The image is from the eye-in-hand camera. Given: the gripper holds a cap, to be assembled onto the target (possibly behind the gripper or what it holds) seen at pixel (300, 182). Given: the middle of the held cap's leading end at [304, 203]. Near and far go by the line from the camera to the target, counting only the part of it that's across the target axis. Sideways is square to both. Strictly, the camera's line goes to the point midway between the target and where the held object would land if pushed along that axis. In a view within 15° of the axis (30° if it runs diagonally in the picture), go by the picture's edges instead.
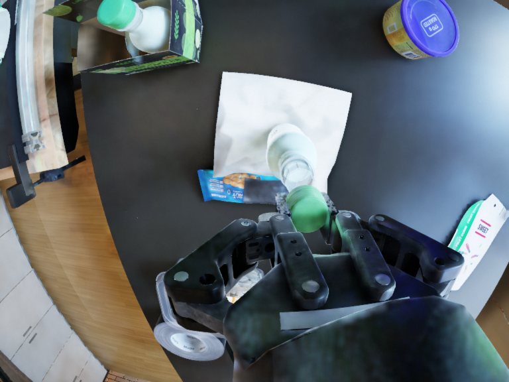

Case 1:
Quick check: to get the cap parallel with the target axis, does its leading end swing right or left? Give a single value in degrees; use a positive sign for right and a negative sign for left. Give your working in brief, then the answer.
Leading end at [304, 203]
10 mm back along its center line: [307, 210]
If it were straight, that would be at [306, 209]
The difference has a component of 0.6 px right
At about 1.6 px/mm, that's 0.6 / 1.6 = 0.4 mm
Its back end leans asin(0.4 / 10) = 2° that way, so its leading end points left
Final answer: 2
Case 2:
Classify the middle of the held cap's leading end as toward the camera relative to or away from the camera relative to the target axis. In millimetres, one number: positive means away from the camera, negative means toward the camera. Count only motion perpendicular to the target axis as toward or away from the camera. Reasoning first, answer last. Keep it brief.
Leading end at [304, 203], target at [300, 182]
Gap along the axis ≈ 6.2 mm
Pushed straight on, it lands at [303, 199]
Its miss has a component of 16.9 px away from the camera
Scale that way ≈ 1.37 px/mm
Offset = 16.9 / 1.37 = 12.3 mm
Final answer: 12.3
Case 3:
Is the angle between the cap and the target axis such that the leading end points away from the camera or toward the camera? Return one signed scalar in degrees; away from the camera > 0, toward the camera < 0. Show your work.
If it were straight, the cap would be seen about 26° from end-on
It's seen about 29° from end-on
Its back end leans 29 - 26 = 3° away from the camera, so its leading end points toward the camera
Final answer: -3
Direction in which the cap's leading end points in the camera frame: [0.01, -0.40, 0.92]
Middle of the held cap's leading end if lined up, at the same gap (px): [301, 185]
